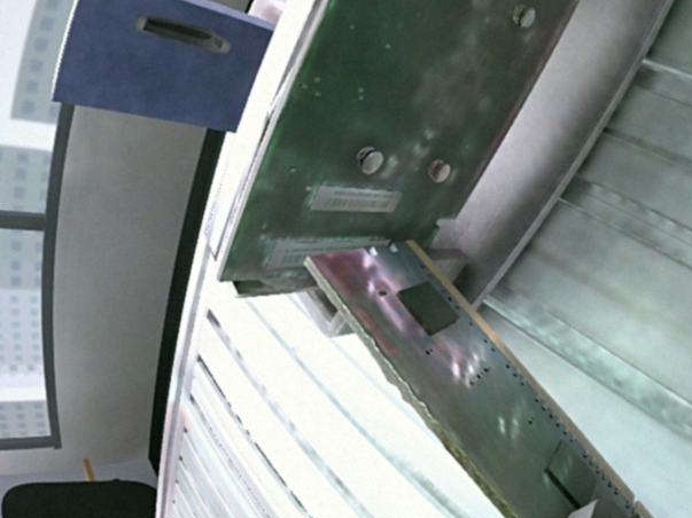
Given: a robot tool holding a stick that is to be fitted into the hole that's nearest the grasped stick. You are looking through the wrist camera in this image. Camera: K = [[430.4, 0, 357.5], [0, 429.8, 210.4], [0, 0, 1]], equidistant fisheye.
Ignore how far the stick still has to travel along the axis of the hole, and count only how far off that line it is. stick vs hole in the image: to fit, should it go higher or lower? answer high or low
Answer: high
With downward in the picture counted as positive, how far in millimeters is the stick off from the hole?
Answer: +2 mm
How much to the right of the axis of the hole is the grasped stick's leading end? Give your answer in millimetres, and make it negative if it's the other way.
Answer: 1
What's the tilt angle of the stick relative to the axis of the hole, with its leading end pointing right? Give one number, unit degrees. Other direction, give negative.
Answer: -4
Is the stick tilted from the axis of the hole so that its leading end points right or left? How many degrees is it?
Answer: 4° left
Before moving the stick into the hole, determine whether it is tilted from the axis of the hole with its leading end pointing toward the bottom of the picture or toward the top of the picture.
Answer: Up
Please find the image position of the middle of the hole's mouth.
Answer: (185, 33)
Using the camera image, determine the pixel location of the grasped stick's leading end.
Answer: (366, 249)
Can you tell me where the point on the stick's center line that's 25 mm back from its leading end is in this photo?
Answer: (457, 358)
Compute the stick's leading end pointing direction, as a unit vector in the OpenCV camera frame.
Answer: [-0.58, -0.69, 0.44]
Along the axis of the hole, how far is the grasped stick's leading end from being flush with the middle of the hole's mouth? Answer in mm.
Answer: 130 mm
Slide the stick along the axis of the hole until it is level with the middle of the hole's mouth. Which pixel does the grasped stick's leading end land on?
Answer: (189, 36)
